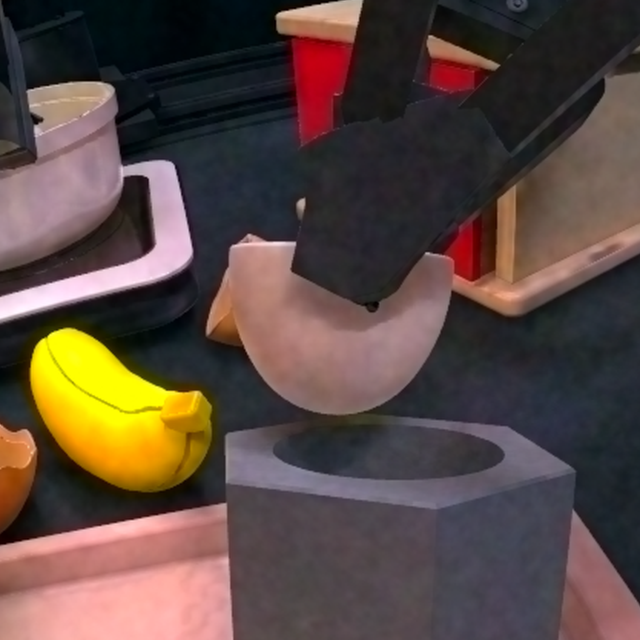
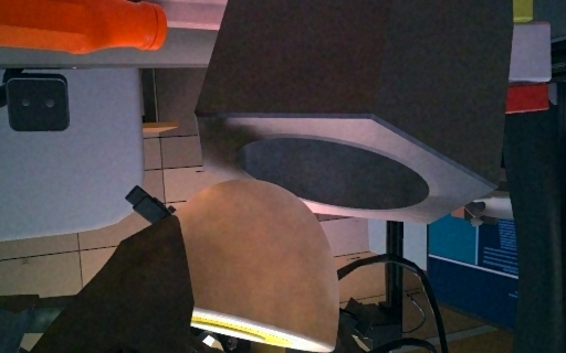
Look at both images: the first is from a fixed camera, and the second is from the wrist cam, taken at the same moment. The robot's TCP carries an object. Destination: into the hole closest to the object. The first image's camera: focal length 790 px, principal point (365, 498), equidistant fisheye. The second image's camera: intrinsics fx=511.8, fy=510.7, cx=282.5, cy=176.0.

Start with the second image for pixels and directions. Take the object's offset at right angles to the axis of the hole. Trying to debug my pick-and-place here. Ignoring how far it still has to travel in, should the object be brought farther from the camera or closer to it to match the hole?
Closer

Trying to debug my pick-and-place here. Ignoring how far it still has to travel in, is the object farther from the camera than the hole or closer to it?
Farther

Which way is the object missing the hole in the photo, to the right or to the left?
It's missing it to the left.

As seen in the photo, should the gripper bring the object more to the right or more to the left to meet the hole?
It should bring it more to the right.

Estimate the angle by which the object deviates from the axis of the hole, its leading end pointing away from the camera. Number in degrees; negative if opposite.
4.0

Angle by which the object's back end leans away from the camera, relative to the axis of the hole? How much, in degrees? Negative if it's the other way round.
-4.0
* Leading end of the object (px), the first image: (332, 413)
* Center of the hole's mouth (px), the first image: (388, 448)
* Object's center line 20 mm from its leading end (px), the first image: (339, 301)
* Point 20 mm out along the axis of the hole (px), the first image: (391, 330)
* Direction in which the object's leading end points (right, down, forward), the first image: [-0.07, 0.97, 0.25]
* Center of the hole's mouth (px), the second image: (330, 178)
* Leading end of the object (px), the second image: (264, 186)
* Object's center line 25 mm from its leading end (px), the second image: (234, 307)
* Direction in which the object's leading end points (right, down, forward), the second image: [0.21, -0.91, 0.37]
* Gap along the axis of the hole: 4.3 mm
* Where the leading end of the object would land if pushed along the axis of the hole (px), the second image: (268, 167)
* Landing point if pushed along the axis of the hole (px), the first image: (332, 436)
